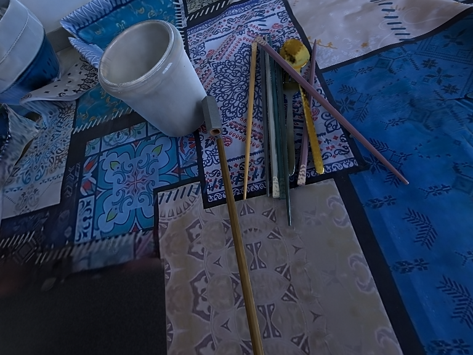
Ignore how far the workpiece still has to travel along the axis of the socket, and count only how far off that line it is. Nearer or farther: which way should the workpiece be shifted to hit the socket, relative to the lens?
Nearer
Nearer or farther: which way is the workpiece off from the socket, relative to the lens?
Farther
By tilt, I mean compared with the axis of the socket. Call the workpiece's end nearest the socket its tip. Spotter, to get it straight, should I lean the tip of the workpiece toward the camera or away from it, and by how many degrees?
Toward the camera, 11°
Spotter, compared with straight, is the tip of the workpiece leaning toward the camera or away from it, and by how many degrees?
Away from the camera, 11°
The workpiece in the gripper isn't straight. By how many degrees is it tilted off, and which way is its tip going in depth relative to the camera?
11°, tip away from the camera
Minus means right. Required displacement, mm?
3 mm
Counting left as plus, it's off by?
-3 mm
